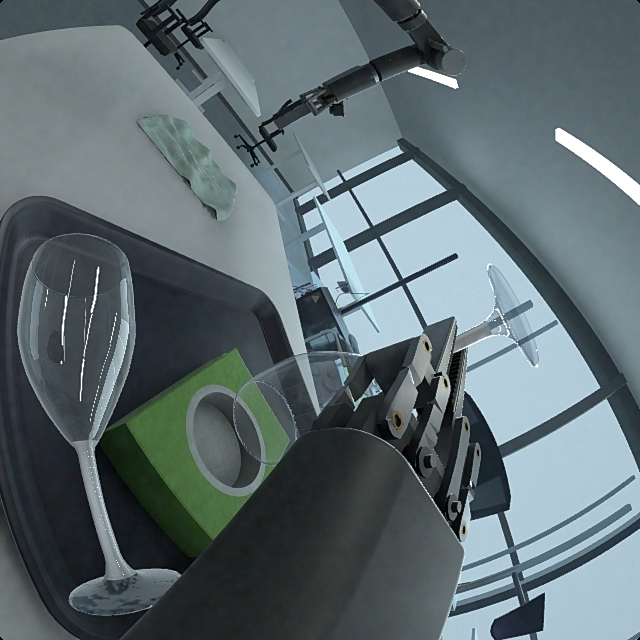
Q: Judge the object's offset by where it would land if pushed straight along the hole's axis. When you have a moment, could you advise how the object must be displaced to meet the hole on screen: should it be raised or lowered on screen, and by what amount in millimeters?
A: Lowered, 3.4 mm
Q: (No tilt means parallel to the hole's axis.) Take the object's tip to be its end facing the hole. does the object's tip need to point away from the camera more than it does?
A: no
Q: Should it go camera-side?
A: Yes.
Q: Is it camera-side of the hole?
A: No.
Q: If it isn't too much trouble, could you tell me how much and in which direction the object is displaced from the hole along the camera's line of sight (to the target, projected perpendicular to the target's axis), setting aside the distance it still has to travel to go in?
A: 17.3 mm away from the camera
